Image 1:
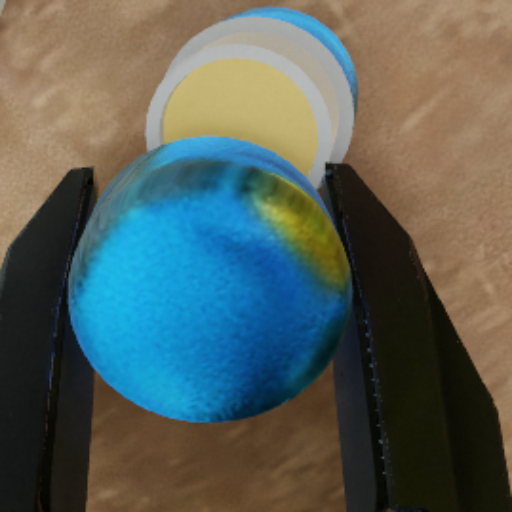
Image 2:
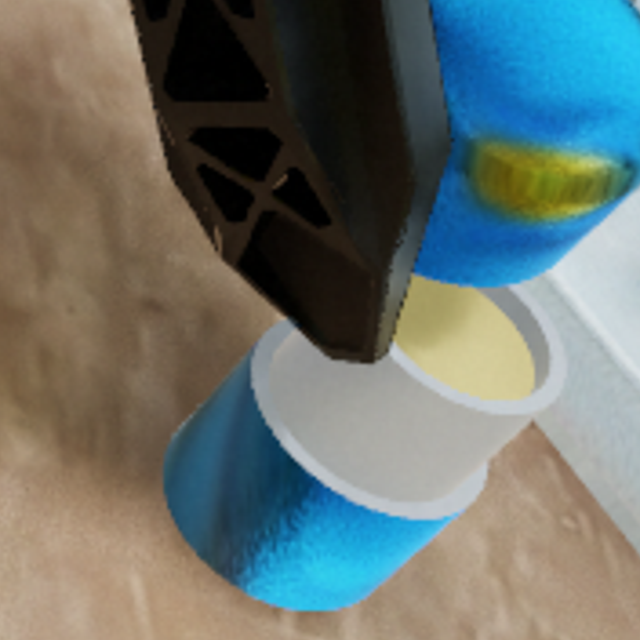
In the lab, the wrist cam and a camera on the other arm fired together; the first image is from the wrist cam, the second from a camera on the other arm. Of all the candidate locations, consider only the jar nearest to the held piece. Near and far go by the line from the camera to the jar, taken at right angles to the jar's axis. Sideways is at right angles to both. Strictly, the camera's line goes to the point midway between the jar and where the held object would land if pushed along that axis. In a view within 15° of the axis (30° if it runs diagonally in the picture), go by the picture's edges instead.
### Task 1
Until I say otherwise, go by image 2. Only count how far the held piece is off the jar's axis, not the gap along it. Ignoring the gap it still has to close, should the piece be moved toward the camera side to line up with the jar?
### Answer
Yes
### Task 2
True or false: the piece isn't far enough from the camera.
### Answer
False
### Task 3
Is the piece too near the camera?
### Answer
No
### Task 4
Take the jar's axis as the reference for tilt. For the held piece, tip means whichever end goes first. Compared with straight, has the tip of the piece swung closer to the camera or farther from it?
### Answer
farther
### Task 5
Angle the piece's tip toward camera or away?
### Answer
toward
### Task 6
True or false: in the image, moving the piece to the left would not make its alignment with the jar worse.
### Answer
False
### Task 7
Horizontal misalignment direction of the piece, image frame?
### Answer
left
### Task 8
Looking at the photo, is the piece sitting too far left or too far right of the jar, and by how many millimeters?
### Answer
Too far left, 14 mm
